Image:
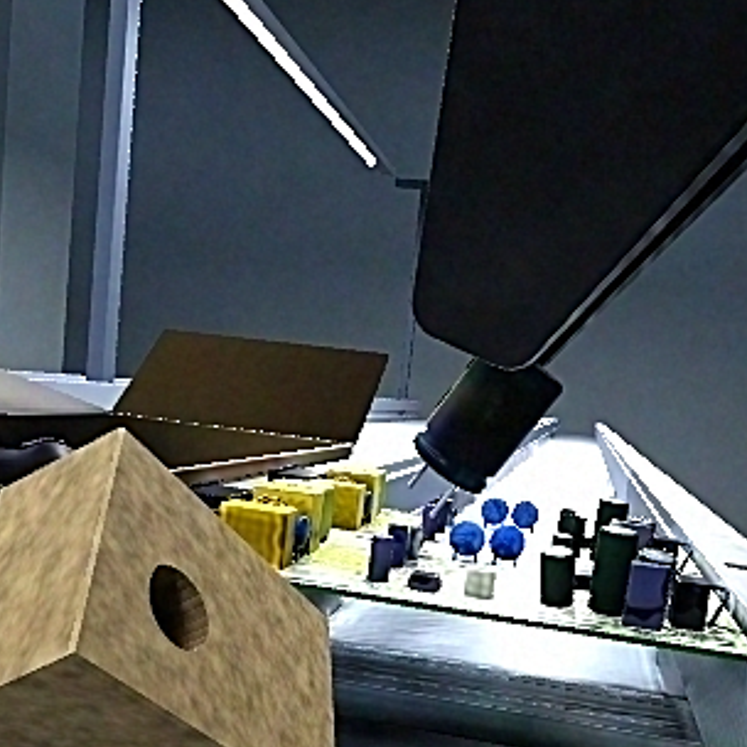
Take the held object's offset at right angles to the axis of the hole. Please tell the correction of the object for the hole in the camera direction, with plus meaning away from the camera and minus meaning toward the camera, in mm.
+4.0 mm
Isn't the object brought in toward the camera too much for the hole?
Yes
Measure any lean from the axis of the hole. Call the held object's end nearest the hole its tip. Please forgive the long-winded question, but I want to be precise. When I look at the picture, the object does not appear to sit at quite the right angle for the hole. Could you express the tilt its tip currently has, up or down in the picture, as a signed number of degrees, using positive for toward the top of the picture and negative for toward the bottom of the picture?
-26°
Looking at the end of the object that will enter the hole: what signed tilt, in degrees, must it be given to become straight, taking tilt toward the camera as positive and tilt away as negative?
3°
